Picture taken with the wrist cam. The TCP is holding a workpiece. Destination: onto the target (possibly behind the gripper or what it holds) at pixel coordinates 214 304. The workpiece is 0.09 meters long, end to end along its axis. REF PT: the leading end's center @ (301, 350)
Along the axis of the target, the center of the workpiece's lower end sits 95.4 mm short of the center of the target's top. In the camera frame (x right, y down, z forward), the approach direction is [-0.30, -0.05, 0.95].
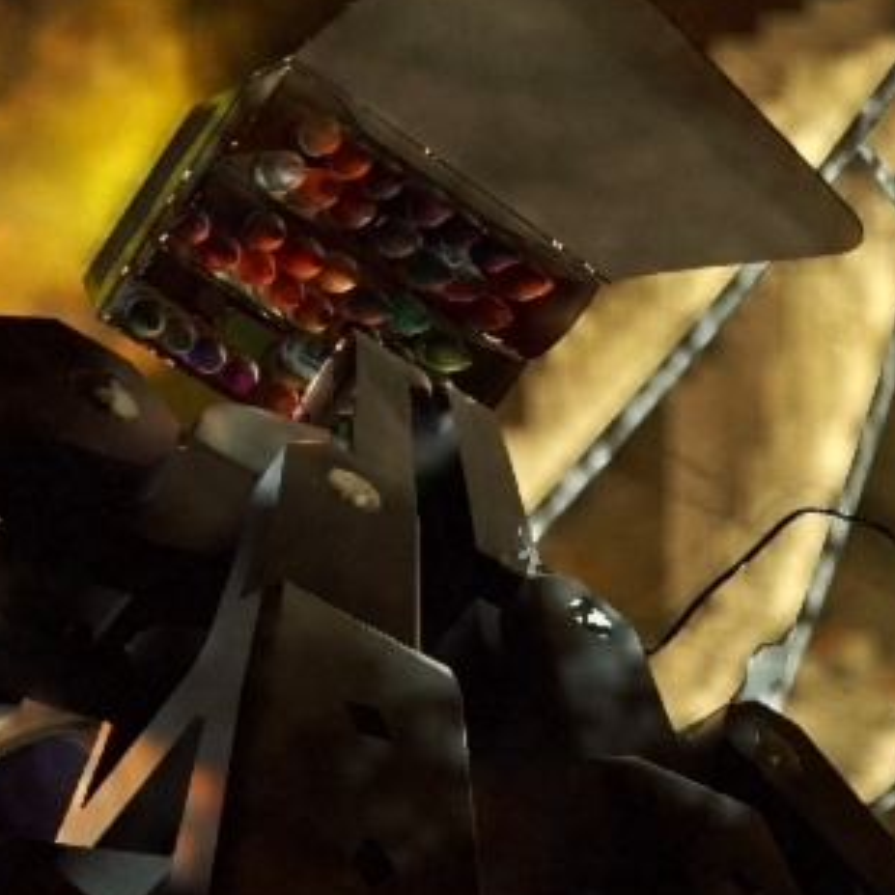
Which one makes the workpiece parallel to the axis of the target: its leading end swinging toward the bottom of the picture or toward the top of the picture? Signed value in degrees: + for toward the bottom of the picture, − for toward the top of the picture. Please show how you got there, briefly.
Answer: Leading end at (301, 350)
50 mm back along its center line: (350, 372)
If it were straight, that would be at (384, 403)
The difference has a component of 32.6 px toward the top of the picture
At about 6.94 px/mm, that's 32.6 / 6.94 = 4.7 mm
Its rear end leans asin(4.7 / 50) = 5° that way, so its leading end points toward the bottom of the picture
So: -5
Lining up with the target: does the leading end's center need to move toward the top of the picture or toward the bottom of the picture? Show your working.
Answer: Leading end at (301, 350), target at (214, 304)
Gap along the axis ≈ 95.4 mm
Pushed straight on, it lands at (218, 297)
Its miss has a component of 7.1 px toward the top of the picture
Scale that way ≈ 3.72 px/mm
Offset = 7.1 / 3.72 = 1.9 mm
So: Down
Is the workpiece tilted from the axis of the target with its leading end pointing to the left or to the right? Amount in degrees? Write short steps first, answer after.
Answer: Leading end at (301, 350)
50 mm back along its center line: (350, 372)
If it were straight, that would be at (384, 403)
The difference has a component of 33.3 px to the left
At about 6.8 px/mm, that's 33.3 / 6.8 = 4.9 mm
Its rear end leans asin(4.9 / 50) = 6° that way, so its leading end points to the right
So: 6° right
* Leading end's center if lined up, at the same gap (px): (296, 361)
